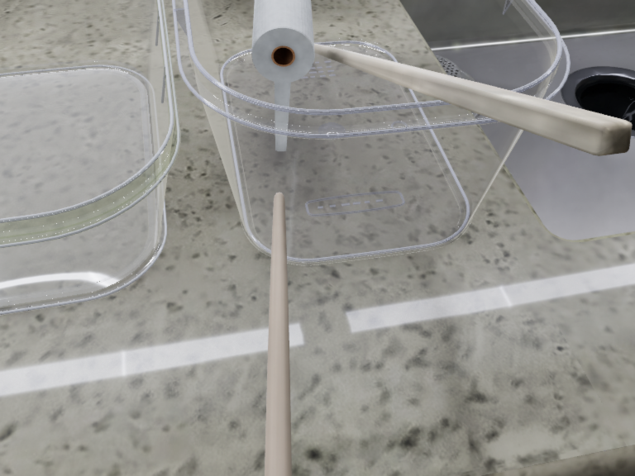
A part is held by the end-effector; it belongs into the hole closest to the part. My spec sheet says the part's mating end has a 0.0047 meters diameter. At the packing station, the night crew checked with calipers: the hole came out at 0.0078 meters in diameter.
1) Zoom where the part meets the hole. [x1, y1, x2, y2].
[80, 0, 410, 330]
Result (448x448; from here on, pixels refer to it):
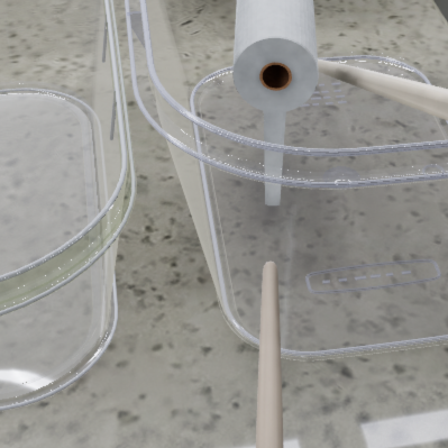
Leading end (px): (270, 263)
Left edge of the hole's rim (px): (262, 76)
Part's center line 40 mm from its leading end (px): (269, 398)
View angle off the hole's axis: 31 degrees
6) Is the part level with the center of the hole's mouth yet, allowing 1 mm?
No
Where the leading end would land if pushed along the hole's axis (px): (270, 83)
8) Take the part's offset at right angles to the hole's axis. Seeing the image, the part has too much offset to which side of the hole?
The left
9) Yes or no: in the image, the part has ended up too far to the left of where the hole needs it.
Yes
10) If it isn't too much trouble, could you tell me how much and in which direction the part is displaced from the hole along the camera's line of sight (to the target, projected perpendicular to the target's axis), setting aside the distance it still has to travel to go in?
2 mm away from the camera
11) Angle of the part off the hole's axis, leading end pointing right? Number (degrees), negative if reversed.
0
